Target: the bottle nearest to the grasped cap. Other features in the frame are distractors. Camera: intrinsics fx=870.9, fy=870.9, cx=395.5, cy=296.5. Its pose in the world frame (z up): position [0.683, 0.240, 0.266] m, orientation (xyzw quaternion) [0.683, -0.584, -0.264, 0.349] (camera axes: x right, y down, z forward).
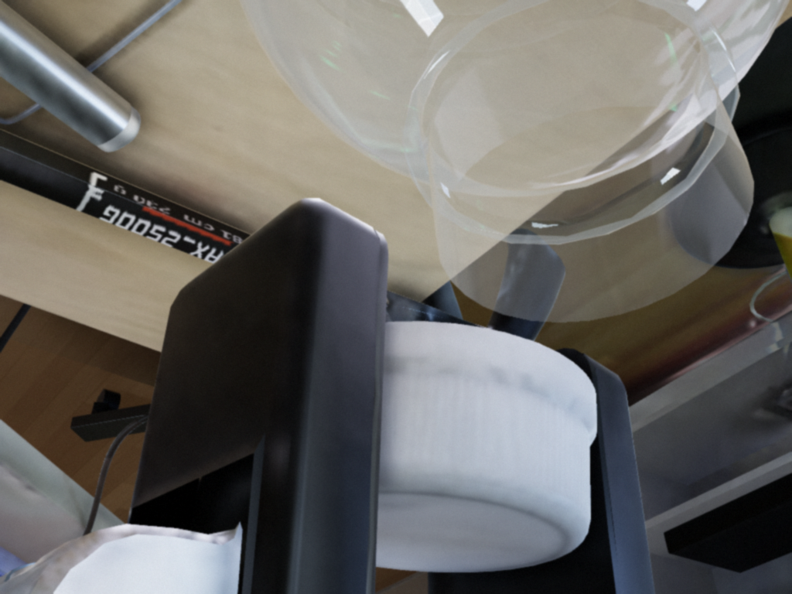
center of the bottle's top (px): (569, 142)
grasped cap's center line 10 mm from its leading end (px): (423, 510)
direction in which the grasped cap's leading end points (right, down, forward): [0.07, -0.87, 0.50]
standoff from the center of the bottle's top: 14.0 mm
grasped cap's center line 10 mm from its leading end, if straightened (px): (438, 504)
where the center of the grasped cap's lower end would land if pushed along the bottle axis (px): (419, 273)

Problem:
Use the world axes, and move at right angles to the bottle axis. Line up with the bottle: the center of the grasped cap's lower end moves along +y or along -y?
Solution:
-y

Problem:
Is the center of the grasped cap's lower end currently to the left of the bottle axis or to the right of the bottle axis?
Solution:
left

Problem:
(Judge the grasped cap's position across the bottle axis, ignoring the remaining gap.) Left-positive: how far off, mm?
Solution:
14.9 mm

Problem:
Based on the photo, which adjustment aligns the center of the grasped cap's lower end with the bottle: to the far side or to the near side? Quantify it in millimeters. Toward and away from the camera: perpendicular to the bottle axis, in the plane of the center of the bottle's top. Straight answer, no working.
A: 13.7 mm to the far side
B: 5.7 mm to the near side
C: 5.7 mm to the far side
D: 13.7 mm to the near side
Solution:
D

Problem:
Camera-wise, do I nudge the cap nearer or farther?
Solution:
nearer

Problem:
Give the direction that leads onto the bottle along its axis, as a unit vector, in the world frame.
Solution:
[0.00, 0.00, -1.00]

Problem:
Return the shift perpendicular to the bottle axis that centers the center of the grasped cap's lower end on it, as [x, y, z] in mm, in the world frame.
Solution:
[18.1, -9.0, 0.0]

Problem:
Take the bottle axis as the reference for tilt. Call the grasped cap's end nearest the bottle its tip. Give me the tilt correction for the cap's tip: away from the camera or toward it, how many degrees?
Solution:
Away from the camera, 7°

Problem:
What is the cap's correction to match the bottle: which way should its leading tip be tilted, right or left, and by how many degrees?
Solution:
Left, 8 degrees

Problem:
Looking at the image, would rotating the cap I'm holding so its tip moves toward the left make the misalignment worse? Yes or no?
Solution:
No
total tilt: 11 degrees
